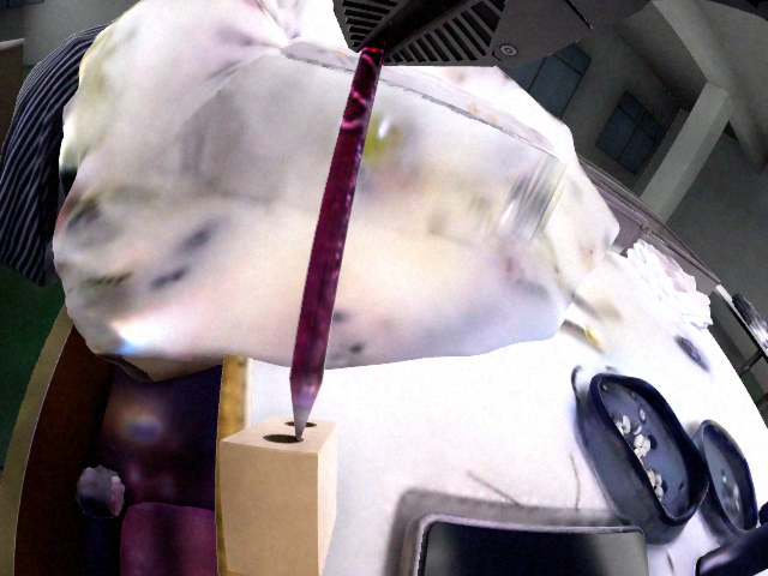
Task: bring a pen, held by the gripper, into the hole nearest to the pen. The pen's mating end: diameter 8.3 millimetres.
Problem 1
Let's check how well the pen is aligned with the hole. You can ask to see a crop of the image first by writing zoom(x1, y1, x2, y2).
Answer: zoom(220, 320, 360, 460)
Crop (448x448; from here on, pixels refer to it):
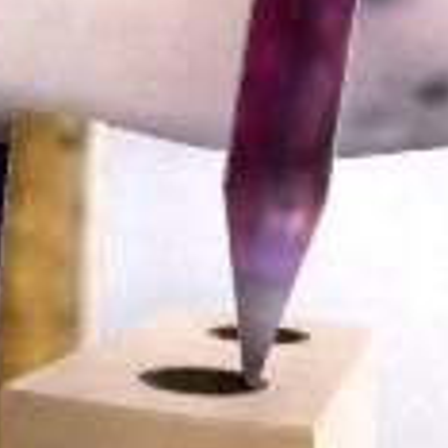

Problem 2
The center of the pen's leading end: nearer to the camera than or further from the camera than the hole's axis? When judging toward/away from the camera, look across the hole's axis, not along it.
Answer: nearer

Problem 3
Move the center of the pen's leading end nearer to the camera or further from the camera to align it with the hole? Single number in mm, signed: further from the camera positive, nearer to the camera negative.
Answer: +4.3

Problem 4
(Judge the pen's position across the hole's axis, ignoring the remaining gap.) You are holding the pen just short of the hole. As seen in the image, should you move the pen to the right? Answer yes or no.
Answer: No
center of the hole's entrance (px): (203, 380)
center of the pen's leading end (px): (250, 383)
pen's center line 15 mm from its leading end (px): (275, 191)
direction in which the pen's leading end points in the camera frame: [-0.13, 0.97, -0.22]
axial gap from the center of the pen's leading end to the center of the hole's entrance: 1.0 mm
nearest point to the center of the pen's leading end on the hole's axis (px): (203, 368)
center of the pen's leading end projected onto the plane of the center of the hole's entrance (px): (250, 396)
